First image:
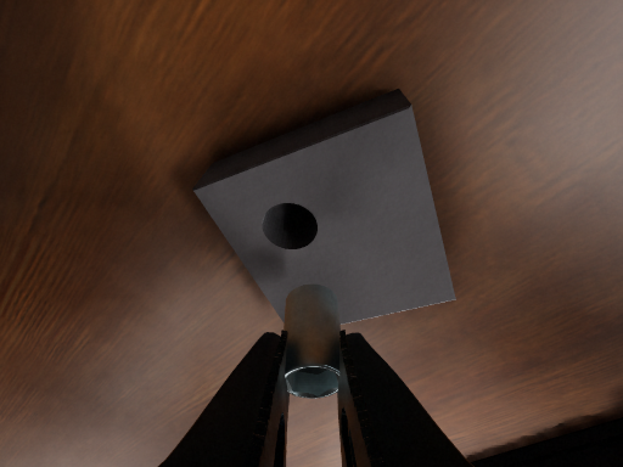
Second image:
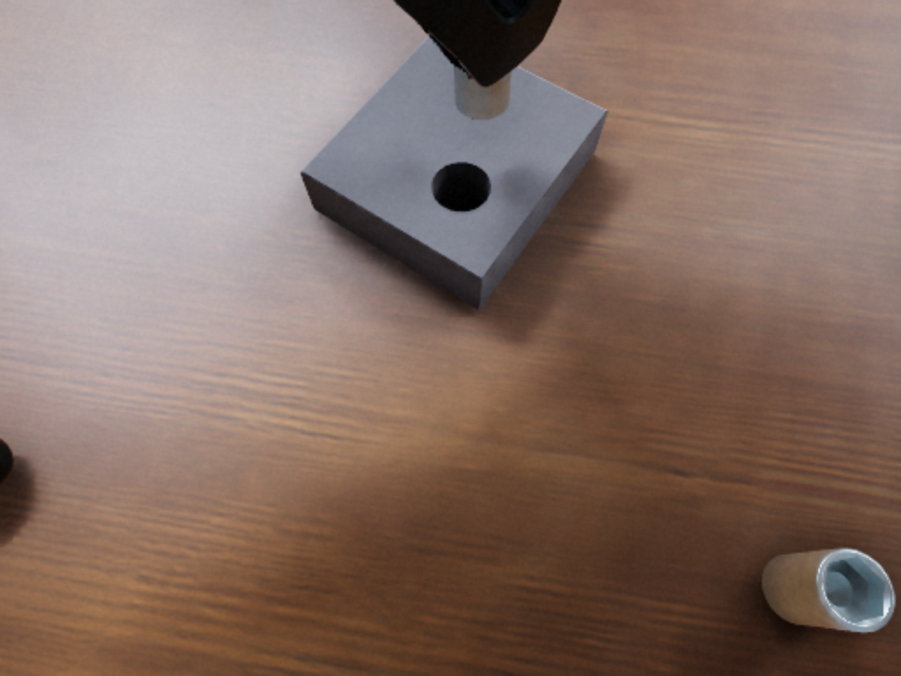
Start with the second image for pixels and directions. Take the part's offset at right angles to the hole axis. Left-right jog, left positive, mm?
4 mm
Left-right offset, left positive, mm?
-4 mm
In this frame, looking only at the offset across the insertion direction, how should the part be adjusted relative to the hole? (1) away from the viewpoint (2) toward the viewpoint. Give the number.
2
